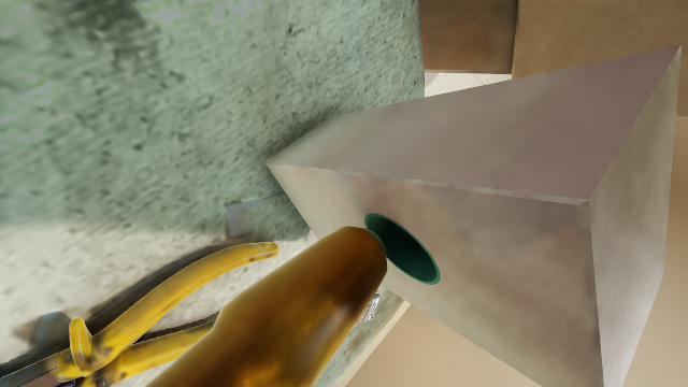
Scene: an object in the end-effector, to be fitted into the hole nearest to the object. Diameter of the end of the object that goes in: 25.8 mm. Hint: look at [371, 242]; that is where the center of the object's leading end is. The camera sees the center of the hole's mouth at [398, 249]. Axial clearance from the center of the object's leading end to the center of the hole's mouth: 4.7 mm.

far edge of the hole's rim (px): [388, 258]
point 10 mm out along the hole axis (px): [377, 272]
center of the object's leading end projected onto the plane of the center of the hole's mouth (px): [381, 231]
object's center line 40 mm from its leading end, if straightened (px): [265, 348]
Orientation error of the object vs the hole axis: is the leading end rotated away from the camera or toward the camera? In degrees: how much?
away, 12.3°
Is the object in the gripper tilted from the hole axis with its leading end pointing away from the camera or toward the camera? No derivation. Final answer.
away
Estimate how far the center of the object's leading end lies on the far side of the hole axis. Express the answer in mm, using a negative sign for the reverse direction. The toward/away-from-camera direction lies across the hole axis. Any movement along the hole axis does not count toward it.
-0.5
